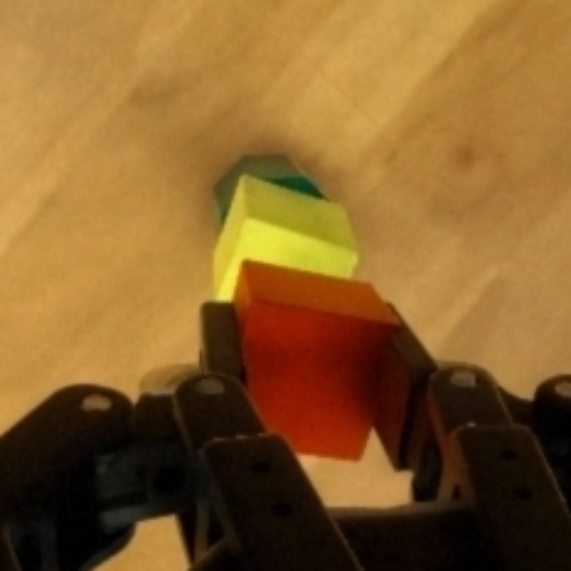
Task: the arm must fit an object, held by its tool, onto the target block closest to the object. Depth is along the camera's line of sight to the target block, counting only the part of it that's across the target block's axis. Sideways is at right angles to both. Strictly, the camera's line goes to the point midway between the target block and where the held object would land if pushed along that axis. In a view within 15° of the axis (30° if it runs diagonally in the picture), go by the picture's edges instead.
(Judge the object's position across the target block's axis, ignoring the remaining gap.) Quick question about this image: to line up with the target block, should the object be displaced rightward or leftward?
It should be displaced rightward.
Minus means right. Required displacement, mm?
-3.9 mm
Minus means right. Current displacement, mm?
3.9 mm
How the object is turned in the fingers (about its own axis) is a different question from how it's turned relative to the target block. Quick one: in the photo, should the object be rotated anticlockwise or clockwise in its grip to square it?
It should be rotated anticlockwise in its grip.
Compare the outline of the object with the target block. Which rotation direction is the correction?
Clockwise
